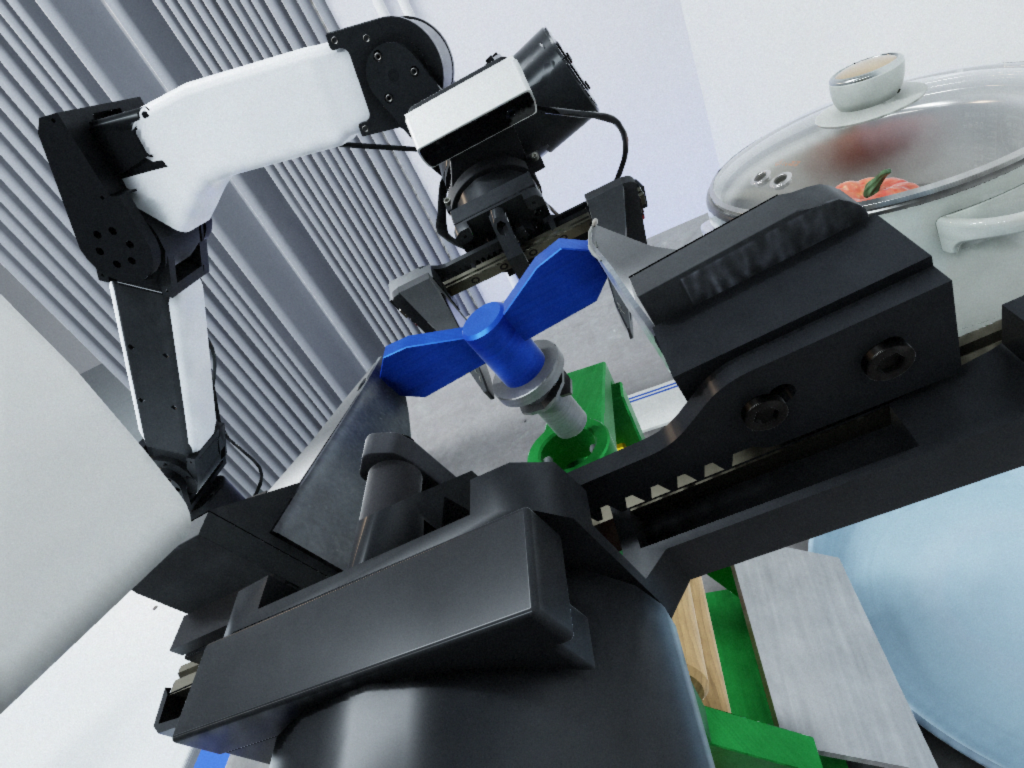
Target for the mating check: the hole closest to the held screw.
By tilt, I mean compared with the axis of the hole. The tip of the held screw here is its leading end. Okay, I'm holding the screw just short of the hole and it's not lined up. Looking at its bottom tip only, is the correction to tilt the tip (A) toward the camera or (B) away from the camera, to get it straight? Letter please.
A
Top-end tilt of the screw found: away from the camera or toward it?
The top end is tilted 5° toward the camera.
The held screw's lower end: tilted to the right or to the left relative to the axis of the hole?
right
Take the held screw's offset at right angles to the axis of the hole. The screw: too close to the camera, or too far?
Too far
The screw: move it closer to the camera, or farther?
Closer
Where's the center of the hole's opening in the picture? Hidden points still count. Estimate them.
(566, 447)
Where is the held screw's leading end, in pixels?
(573, 426)
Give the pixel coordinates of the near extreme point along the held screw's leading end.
(579, 437)
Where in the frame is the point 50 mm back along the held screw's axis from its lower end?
(486, 324)
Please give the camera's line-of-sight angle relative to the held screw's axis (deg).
49°
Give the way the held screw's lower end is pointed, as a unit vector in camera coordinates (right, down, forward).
[0.56, 0.62, 0.55]
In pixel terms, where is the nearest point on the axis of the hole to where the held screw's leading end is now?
(560, 435)
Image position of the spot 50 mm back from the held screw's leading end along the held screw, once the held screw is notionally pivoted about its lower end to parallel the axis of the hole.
(510, 301)
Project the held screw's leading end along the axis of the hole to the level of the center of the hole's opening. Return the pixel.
(579, 438)
